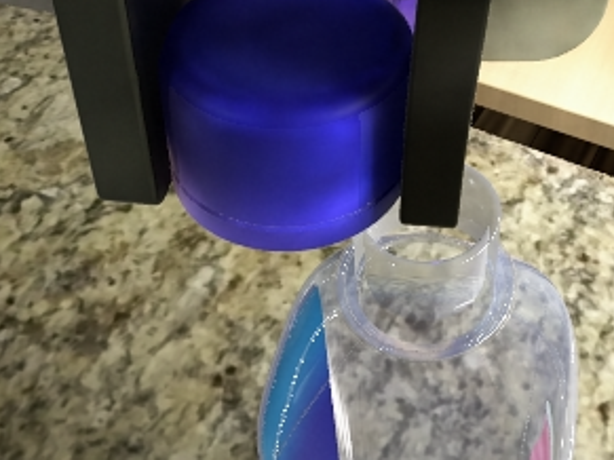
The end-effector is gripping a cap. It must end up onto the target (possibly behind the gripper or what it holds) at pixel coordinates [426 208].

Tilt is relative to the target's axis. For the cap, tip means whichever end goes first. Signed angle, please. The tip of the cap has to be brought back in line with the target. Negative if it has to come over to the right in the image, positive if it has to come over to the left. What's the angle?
-3°

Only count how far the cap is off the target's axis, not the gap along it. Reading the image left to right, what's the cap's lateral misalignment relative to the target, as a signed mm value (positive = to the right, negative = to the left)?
-19.2 mm

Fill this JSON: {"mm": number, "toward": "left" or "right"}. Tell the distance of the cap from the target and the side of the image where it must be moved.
{"mm": 19.2, "toward": "right"}

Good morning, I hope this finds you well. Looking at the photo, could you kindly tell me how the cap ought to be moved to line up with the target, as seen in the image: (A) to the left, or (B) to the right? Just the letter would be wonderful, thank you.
B

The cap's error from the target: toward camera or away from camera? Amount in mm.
Toward camera, 13.2 mm.

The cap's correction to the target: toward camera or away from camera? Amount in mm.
Away from camera, 13.2 mm.
